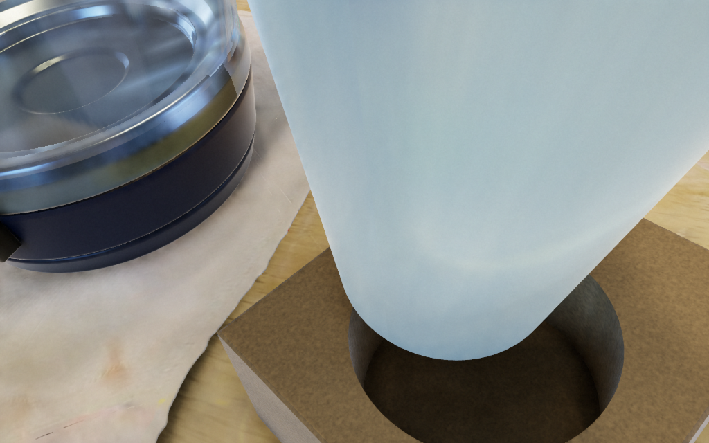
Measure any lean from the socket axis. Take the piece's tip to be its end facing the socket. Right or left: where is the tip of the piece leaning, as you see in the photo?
left
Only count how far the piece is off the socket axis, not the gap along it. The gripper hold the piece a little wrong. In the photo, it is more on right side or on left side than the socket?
Left side
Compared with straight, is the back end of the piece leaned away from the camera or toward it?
Toward the camera
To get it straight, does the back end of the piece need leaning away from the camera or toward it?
Away from the camera
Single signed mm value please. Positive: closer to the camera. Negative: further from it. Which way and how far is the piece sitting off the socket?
-11.6
